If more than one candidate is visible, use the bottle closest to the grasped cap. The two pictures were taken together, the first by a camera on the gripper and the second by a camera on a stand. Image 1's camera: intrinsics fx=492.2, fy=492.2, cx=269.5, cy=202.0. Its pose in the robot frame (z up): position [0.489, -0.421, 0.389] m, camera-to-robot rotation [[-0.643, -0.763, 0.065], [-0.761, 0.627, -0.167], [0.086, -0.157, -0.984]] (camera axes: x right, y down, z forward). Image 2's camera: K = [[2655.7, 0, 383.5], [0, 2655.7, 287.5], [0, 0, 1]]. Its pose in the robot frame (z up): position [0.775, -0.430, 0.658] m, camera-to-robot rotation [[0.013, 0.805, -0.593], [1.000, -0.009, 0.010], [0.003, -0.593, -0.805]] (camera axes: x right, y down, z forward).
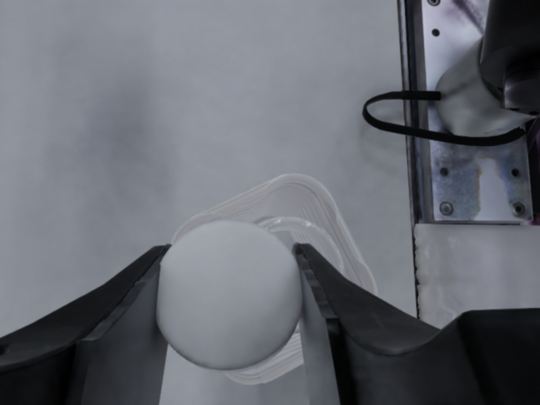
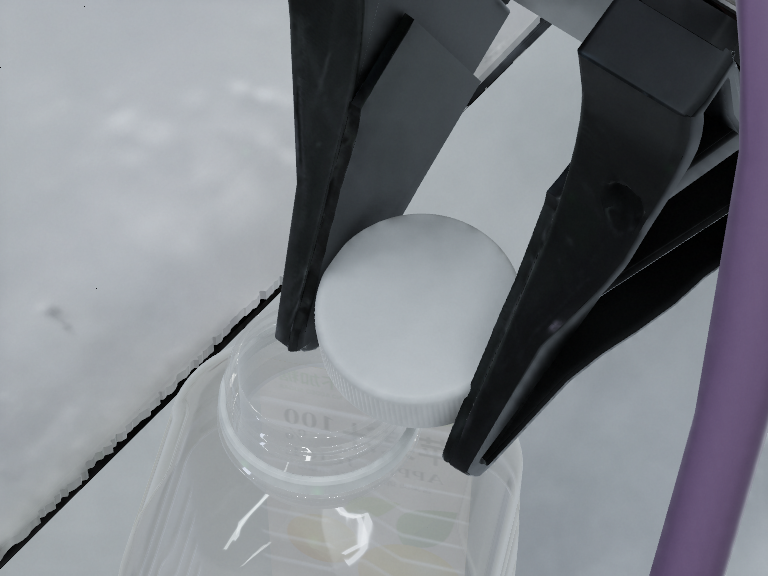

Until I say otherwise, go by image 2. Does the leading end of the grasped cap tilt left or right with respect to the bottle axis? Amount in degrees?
right, 5 degrees
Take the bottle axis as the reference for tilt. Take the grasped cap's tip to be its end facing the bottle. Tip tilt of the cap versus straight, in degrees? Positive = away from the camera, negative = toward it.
+12°
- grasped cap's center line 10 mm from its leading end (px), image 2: [419, 310]
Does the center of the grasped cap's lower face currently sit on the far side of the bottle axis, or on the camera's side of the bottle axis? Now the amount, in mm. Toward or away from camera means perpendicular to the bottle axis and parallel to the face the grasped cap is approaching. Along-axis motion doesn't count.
camera's side, 7.3 mm
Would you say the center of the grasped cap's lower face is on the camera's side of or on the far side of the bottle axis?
camera's side
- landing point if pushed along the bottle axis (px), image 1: [230, 296]
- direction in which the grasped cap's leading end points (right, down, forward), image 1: [-0.02, 0.36, 0.93]
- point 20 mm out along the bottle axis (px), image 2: [316, 304]
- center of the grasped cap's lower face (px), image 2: [422, 331]
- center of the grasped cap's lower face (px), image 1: [230, 298]
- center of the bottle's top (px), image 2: [318, 364]
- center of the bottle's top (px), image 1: [292, 273]
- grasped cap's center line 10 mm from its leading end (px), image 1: [228, 291]
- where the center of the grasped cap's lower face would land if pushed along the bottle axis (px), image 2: [420, 394]
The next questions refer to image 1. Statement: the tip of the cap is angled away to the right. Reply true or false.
true
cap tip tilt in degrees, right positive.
4
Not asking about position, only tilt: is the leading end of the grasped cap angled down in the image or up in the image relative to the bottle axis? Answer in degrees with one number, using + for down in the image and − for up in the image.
12
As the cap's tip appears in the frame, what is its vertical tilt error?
Tip tilted down
